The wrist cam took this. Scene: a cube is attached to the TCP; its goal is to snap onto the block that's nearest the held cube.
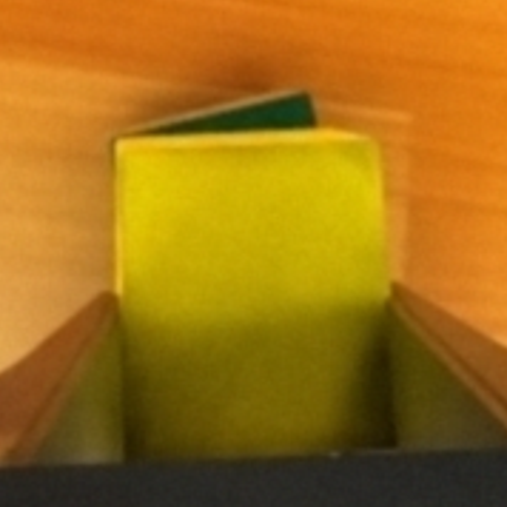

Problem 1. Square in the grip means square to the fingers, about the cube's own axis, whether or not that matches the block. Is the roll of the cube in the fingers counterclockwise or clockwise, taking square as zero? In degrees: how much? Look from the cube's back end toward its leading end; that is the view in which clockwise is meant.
0 deg

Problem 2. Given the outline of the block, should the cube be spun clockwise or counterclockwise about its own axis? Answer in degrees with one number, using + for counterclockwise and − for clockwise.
9

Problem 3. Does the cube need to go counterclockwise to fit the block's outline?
Yes

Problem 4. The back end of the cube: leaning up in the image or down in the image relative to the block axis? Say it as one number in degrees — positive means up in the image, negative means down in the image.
0

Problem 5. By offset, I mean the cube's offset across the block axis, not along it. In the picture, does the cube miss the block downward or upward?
It misses downward in the picture.

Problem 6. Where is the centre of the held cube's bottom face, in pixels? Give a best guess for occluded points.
(231,259)

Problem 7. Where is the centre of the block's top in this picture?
(233,229)

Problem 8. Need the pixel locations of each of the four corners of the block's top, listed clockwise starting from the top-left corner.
(108,135), (312,89), (364,326), (146,382)

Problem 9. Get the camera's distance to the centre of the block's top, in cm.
19.0 cm

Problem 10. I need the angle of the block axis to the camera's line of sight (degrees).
8 deg

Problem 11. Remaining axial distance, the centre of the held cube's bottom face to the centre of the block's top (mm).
Can't tell exactly when looking along the axis: probably 0 to 10 mm. A look from the side would help.

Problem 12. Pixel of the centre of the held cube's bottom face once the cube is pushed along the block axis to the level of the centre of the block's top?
(227,253)
